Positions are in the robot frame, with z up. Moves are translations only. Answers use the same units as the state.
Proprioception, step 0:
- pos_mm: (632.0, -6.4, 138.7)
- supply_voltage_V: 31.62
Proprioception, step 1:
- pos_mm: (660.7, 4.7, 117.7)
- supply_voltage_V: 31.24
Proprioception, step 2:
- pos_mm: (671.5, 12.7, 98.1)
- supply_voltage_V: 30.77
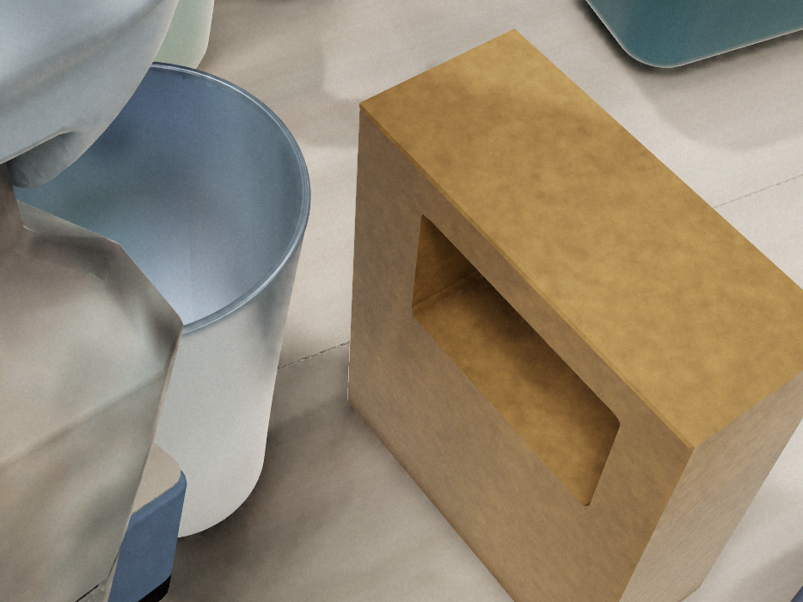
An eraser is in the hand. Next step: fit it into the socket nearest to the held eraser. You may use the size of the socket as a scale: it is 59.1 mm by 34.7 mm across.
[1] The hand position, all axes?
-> (671.5, 12.7, 98.1)
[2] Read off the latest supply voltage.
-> 30.77 V
